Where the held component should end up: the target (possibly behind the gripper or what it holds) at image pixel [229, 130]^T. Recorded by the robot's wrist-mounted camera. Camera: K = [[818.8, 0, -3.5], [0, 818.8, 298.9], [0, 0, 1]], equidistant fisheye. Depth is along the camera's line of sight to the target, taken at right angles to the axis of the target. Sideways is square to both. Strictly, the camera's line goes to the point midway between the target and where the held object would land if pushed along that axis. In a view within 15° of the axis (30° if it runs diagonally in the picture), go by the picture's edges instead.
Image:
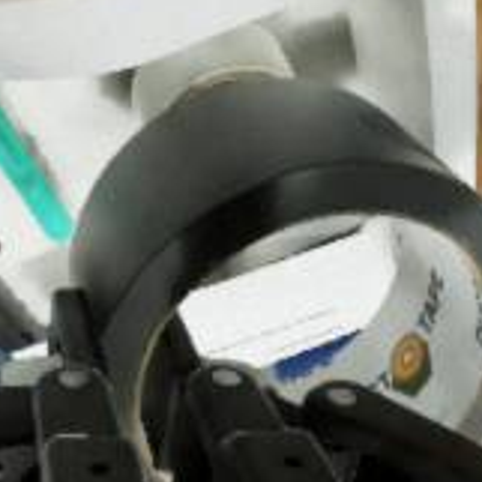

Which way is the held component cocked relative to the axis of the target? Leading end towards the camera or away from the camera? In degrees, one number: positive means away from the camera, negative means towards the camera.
+24
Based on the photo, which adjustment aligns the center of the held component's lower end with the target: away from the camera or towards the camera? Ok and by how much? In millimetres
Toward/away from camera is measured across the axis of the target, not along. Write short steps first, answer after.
Leading end at (261, 263), target at (229, 130)
Gap along the axis ≈ 48.4 mm
Pushed straight on, it lands at (209, 125)
Its miss has a component of 12.0 px towards the camera
Scale that way ≈ 2.29 px/mm
Offset = 12.0 / 2.29 = 5.2 mm
So: Away, 5.2 mm
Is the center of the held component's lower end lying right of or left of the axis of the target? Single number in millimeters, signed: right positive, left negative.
-4.6
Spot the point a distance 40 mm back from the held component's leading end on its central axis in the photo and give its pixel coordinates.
(313, 360)
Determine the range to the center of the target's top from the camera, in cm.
23.9 cm
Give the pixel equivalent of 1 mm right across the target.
3.4
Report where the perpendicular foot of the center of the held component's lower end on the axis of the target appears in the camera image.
(282, 267)
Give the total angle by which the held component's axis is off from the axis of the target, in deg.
25 degrees
